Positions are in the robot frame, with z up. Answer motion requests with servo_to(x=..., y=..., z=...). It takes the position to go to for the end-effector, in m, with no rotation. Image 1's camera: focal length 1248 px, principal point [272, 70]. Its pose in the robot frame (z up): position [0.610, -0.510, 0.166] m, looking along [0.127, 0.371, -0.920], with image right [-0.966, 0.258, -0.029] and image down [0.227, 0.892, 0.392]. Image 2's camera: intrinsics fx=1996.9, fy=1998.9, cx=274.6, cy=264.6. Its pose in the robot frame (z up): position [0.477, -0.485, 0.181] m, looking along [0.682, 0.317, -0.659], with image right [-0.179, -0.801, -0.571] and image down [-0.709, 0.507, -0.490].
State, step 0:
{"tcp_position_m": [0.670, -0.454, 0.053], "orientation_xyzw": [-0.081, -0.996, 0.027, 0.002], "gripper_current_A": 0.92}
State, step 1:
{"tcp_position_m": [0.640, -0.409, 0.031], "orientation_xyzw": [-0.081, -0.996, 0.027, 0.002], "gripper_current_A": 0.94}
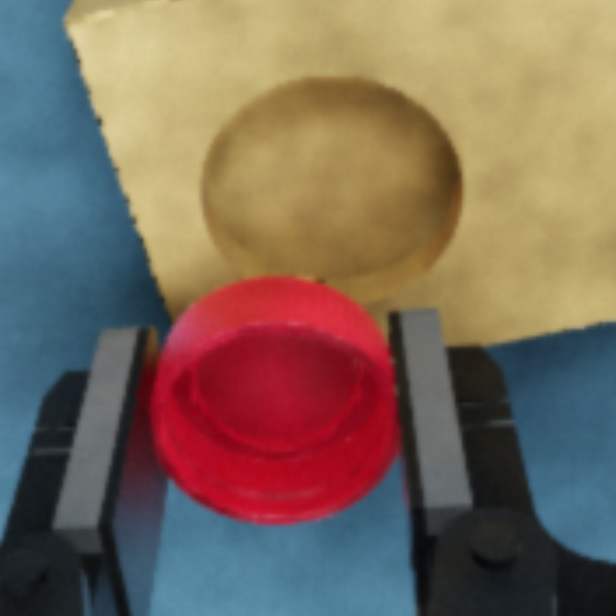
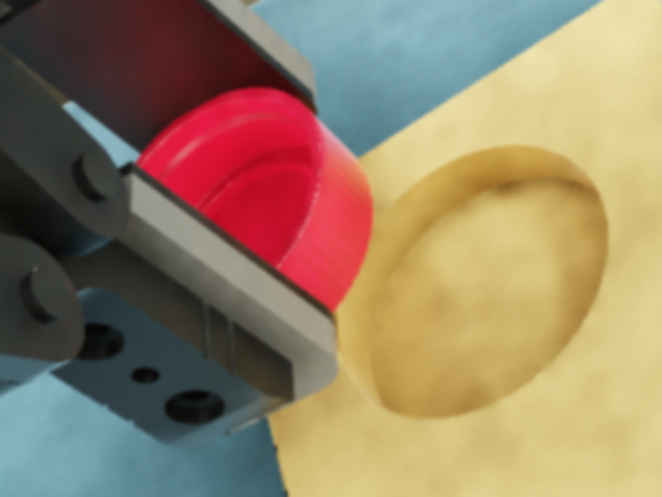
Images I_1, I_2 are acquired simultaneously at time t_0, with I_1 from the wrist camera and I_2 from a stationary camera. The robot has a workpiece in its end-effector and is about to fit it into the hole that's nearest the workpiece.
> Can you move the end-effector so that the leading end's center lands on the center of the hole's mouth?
servo_to(x=0.627, y=-0.430, z=0.024)
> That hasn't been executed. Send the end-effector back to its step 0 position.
servo_to(x=0.670, y=-0.454, z=0.053)
